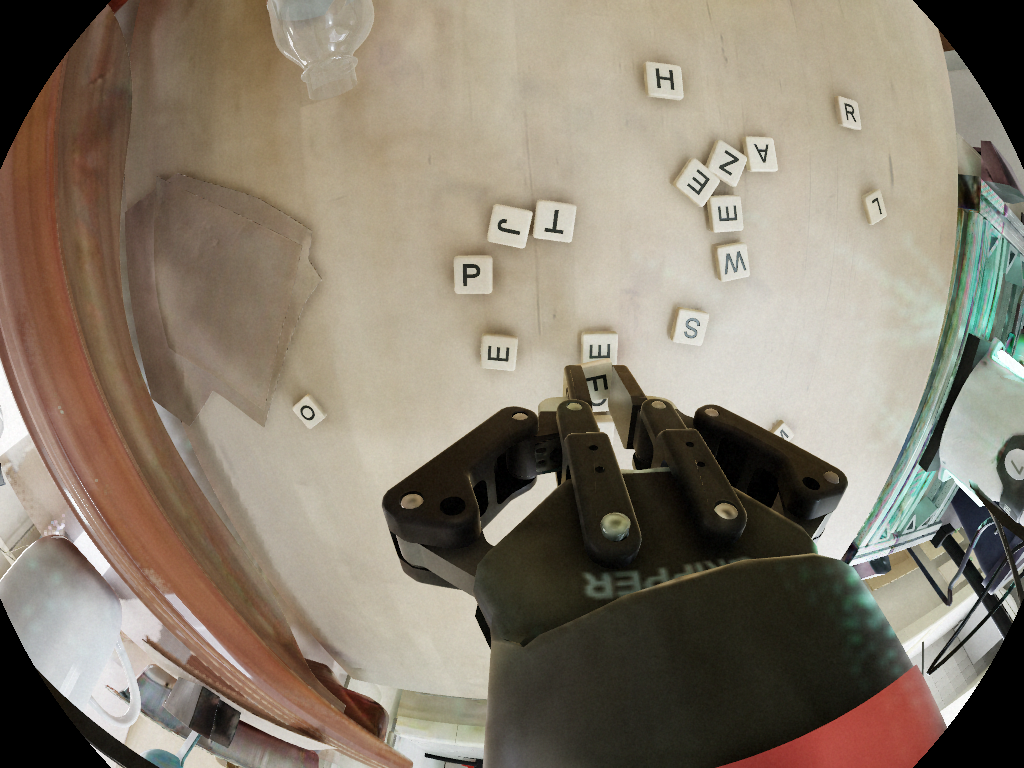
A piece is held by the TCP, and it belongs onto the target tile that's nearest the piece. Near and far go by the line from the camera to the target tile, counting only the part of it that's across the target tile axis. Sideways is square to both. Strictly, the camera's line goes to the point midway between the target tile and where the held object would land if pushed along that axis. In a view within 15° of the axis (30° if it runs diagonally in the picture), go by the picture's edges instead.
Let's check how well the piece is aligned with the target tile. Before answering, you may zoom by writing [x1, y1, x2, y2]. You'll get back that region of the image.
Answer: [510, 310, 640, 440]
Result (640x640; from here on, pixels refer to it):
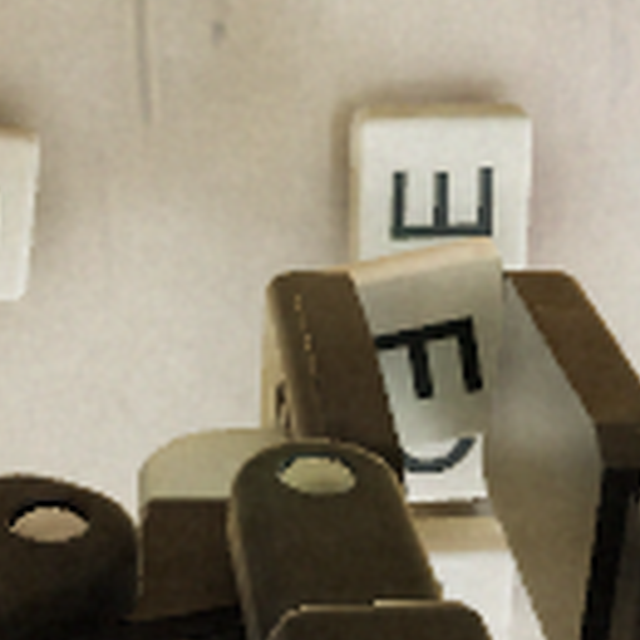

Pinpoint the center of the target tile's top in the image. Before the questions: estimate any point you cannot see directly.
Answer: (444, 201)

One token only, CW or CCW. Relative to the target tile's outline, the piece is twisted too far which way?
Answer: CCW

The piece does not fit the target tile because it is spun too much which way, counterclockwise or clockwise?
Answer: counterclockwise

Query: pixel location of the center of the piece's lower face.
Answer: (407, 341)

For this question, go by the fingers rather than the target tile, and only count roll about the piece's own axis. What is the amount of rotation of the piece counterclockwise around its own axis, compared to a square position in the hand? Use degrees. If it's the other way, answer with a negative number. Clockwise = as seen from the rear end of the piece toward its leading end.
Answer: 13.7

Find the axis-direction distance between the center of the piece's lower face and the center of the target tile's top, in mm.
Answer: 29.3 mm

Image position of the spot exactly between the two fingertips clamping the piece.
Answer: (412, 366)

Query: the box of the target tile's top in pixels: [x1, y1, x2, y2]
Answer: [354, 114, 535, 286]

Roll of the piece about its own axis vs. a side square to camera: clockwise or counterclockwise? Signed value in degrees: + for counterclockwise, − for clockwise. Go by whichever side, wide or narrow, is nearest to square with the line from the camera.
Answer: -5.6

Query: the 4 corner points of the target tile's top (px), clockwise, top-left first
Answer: (356, 117), (535, 114), (527, 281), (354, 286)
